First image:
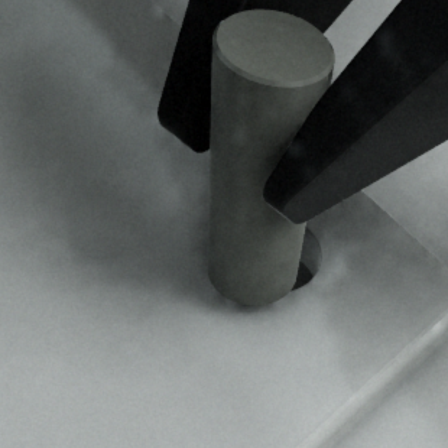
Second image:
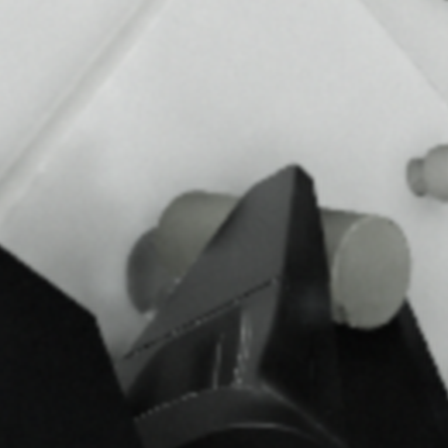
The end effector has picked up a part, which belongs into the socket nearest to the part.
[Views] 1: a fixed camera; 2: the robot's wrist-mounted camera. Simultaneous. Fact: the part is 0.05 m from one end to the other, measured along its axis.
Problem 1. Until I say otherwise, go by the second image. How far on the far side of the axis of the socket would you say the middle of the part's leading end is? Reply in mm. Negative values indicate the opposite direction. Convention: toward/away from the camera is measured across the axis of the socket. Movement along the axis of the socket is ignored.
+4

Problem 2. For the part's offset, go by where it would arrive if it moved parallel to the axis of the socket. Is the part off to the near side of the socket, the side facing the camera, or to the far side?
far

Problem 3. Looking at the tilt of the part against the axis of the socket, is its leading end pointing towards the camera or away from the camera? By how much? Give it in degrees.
2.2 degrees away

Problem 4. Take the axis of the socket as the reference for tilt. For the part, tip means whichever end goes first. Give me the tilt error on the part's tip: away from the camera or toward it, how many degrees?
Away from the camera, 2.2°

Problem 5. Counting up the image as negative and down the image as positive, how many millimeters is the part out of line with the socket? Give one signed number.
-6 mm

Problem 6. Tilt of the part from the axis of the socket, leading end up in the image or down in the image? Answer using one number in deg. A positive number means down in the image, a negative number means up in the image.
-8.6

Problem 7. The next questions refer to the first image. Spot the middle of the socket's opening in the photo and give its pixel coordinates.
(277, 253)

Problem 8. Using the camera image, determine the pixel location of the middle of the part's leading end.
(252, 271)

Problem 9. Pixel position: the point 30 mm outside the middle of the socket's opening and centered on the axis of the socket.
(282, 155)

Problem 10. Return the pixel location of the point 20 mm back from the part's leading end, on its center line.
(260, 197)

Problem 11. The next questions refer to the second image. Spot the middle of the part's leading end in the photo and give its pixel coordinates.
(191, 234)

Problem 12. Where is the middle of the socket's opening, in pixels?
(166, 273)

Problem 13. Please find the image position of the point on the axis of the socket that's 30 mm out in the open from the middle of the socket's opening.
(271, 269)

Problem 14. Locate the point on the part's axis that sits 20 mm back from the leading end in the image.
(256, 247)

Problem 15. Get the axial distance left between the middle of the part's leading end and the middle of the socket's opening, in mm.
3

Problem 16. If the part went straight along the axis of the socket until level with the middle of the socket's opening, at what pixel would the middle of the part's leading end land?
(182, 235)

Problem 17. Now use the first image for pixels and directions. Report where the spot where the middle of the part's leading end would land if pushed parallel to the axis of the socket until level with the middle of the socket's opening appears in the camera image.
(252, 279)

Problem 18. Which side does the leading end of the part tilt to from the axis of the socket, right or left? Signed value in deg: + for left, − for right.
+3.1

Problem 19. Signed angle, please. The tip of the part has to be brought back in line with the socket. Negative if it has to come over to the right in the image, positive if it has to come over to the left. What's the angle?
-3.1°

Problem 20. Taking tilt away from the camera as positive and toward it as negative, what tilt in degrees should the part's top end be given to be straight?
-8.3°

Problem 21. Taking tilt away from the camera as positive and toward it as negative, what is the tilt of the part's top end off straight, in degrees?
+8.3°

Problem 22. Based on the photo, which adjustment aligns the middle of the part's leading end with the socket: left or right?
right

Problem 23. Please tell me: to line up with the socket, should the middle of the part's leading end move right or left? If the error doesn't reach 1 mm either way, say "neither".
right
